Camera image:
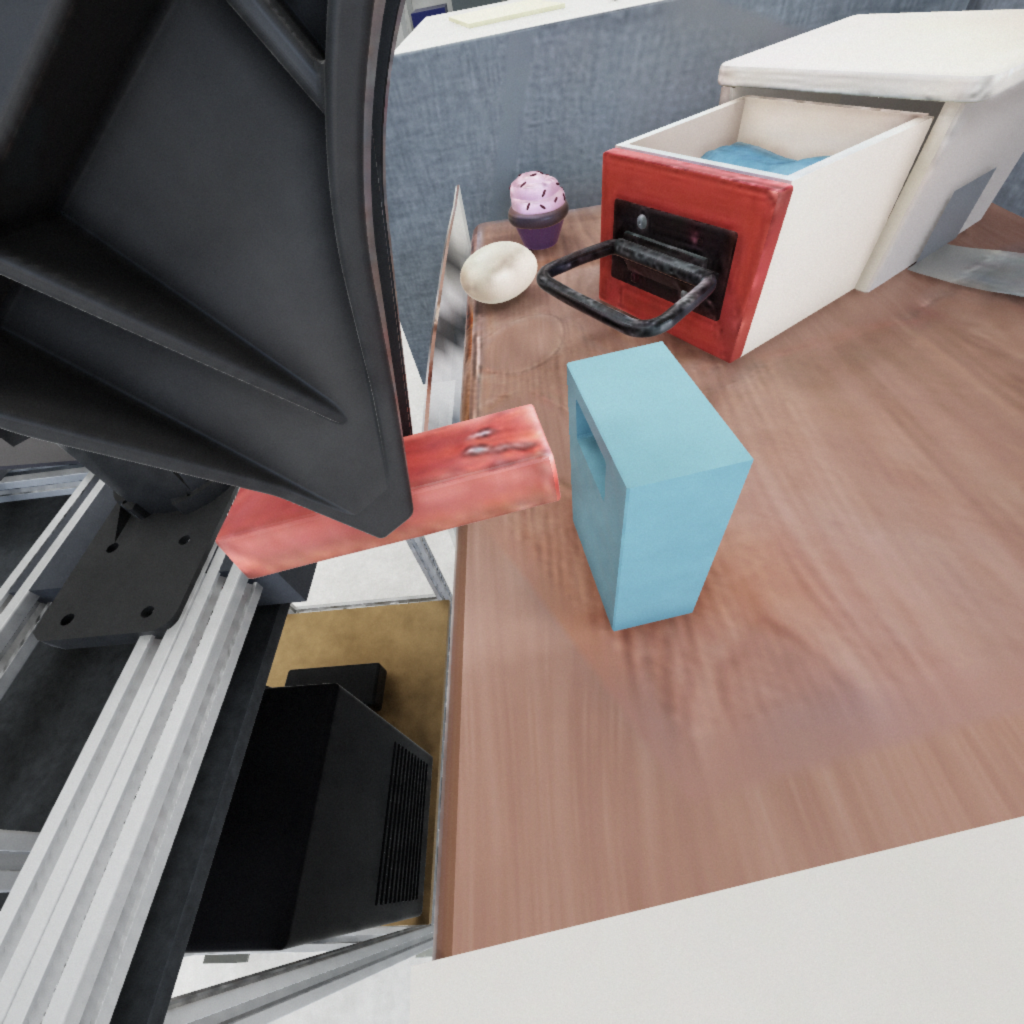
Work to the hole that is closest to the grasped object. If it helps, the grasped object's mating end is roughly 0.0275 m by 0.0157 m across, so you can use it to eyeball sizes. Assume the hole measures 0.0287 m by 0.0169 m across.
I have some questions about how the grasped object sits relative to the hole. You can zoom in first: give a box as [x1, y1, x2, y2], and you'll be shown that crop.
[110, 60, 720, 670]
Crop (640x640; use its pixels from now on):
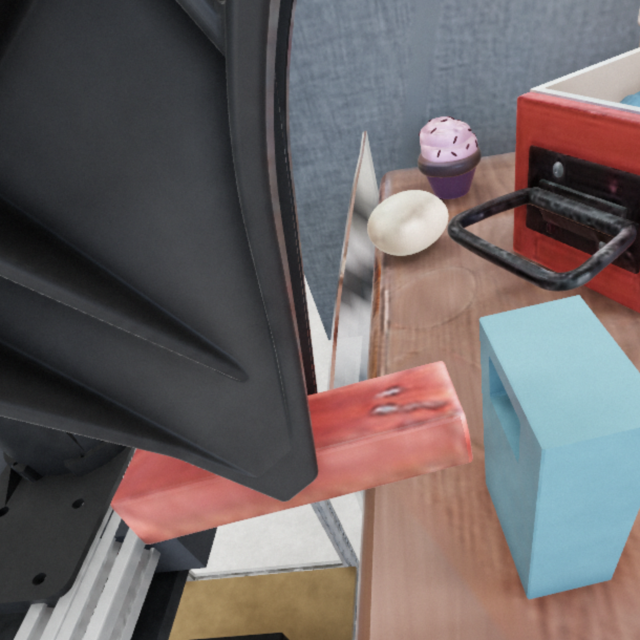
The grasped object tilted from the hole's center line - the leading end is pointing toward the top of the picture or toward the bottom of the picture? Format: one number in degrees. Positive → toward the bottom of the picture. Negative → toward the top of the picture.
-1
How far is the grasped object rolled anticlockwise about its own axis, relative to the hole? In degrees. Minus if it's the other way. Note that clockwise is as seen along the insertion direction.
9
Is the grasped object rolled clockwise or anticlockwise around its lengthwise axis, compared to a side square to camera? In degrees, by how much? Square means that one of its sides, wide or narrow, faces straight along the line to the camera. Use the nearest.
35° clockwise
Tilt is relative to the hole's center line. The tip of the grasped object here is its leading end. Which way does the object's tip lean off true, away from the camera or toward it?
Toward
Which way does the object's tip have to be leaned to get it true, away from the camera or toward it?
Away
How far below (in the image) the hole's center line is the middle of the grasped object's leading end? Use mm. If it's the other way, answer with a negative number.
-2.6
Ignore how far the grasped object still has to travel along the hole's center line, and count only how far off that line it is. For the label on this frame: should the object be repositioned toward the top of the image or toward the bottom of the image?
Bottom
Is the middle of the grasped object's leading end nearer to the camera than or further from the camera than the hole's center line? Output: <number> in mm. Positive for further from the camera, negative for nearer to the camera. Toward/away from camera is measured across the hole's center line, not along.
-10.2
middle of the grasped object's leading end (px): (459, 408)
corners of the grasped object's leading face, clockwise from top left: (444, 358), (466, 413), (474, 463), (452, 404)
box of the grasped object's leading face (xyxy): [444, 358, 474, 463]
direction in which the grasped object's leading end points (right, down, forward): [0.97, -0.25, -0.02]
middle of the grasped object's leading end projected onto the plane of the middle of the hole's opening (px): (509, 397)
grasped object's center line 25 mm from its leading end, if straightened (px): (365, 430)
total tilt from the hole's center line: 2°
